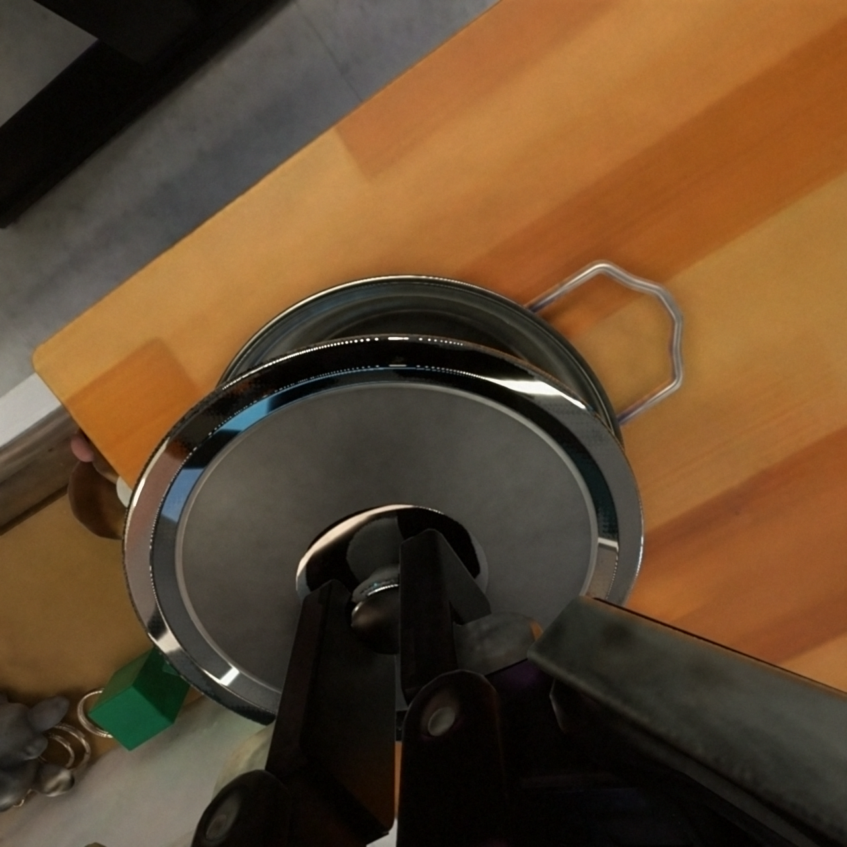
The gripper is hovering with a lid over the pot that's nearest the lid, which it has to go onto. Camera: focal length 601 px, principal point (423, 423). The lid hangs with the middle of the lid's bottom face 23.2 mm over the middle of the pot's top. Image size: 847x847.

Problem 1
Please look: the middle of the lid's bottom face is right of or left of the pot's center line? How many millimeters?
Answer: left, 0.3 mm

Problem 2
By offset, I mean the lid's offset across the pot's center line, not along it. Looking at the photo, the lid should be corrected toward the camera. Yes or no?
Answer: Yes

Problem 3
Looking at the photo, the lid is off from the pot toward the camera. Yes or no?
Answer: No

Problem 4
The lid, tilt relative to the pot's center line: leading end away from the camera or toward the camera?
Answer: toward

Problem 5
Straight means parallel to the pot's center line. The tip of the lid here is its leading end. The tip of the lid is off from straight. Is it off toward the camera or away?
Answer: toward

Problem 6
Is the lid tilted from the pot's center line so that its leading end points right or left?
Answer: left

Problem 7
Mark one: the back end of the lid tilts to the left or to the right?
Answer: right

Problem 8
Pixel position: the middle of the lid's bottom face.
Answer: (393, 569)

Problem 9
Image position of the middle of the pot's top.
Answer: (408, 496)

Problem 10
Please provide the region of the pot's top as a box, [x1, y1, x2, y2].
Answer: [194, 274, 627, 678]

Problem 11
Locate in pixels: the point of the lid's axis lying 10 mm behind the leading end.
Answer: (395, 606)

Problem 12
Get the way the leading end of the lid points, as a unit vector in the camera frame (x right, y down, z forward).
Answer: [-0.09, -0.47, 0.88]

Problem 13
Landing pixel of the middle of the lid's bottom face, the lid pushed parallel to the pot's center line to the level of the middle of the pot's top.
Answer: (402, 519)
